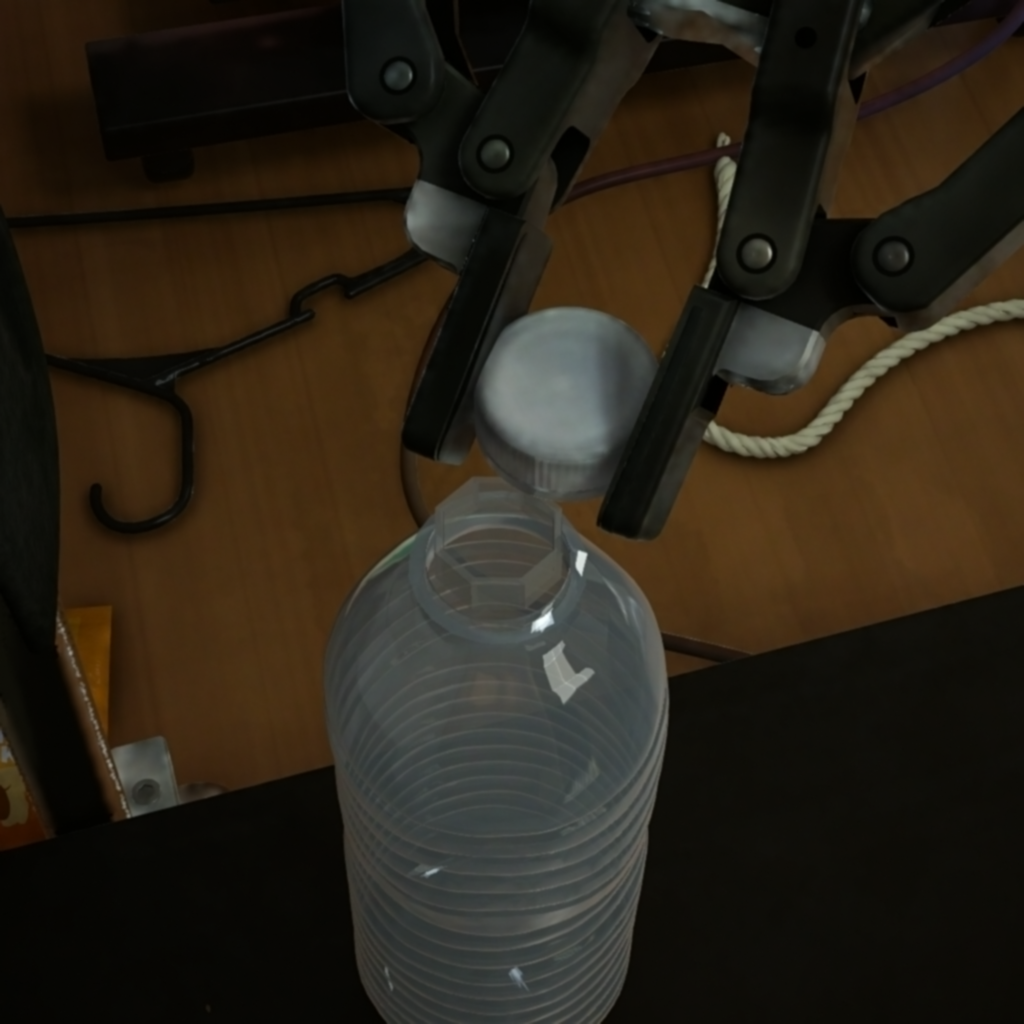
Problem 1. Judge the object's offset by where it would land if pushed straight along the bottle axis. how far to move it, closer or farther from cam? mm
farther, 2.5 mm
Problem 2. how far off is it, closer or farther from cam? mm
closer, 2.5 mm
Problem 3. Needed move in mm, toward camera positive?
-2.5 mm
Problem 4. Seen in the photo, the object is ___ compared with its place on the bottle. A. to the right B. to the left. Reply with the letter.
A
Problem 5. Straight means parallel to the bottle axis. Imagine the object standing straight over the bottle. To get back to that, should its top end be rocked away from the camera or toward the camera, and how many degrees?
Away from the camera, 3 degrees.
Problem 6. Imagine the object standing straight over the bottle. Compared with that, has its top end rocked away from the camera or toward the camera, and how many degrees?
Toward the camera, 3 degrees.
